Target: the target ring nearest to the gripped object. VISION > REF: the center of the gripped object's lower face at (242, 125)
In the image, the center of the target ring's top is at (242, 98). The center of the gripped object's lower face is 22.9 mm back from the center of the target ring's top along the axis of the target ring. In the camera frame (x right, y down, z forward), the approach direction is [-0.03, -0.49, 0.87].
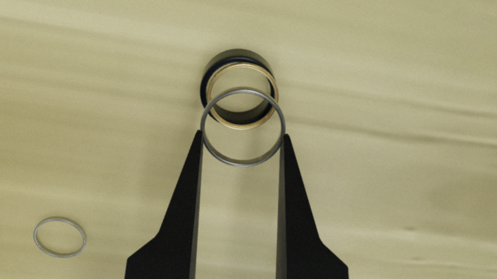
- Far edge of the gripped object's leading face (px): (244, 163)
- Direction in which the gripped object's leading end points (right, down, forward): [-0.01, -0.42, 0.91]
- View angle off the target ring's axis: 24 degrees
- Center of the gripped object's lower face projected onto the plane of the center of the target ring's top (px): (241, 89)
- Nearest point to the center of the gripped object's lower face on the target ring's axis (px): (244, 135)

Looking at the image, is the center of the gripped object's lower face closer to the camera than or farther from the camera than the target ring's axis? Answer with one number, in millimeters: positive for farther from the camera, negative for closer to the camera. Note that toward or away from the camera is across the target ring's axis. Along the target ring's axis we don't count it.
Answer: -2.8

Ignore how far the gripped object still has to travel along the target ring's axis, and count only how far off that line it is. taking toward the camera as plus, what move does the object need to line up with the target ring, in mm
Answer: -2.8 mm

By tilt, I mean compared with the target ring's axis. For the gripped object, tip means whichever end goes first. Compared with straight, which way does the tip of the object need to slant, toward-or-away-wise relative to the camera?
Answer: Toward the camera

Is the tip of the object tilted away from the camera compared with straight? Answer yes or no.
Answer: yes

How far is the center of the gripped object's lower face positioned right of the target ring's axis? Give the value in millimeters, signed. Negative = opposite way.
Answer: -0.3
